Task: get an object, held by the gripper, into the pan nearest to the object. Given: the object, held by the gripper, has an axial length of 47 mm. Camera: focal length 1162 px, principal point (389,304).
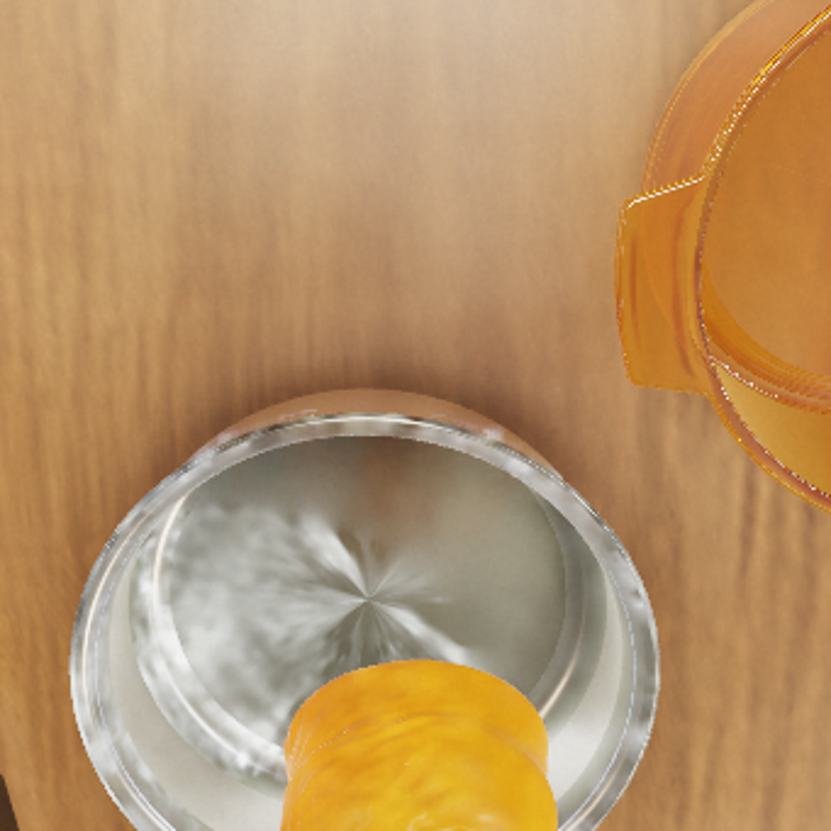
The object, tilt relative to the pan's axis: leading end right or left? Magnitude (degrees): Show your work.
Leading end at (416,745)
10 mm back along its center line: (417,807)
If it were straight, that would be at (417,793)
The difference has a component of 0.6 px right
At about 7.32 px/mm, that's 0.6 / 7.32 = 0.1 mm
Its tail end leans asin(0.1 / 10) = 1° that way, so its leading end points left
So: left, 1 degree
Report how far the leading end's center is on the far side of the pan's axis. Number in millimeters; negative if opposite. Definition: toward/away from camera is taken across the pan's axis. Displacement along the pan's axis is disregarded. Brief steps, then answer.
Leading end at (416,745), pan at (364,689)
Gap along the axis ≈ 21.4 mm
Pushed straight in, it lands at (413,659)
Its miss has a component of 30.2 px to the near side
Scale that way ≈ 5.31 px/mm
Offset = 30.2 / 5.31 = 5.7 mm
So: -5.7
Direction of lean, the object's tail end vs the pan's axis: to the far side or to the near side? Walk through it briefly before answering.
If it were straight, the object would be seen about 38° from end-on
It's seen about 52° from end-on
Its tail end leans 52 - 38 = 14° to the far side, so its leading end points to the near side
So: far side
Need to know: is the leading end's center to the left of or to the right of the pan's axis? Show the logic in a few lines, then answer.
Leading end at (416,745), pan at (364,689)
Gap along the axis ≈ 21.4 mm
Pushed straight in, it lands at (413,659)
Its miss has a component of 48.5 px right
Scale that way ≈ 6.15 px/mm
Offset = 48.5 / 6.15 = 7.9 mm
So: right
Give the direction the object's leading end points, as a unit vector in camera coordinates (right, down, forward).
[0.00, -0.52, 0.85]
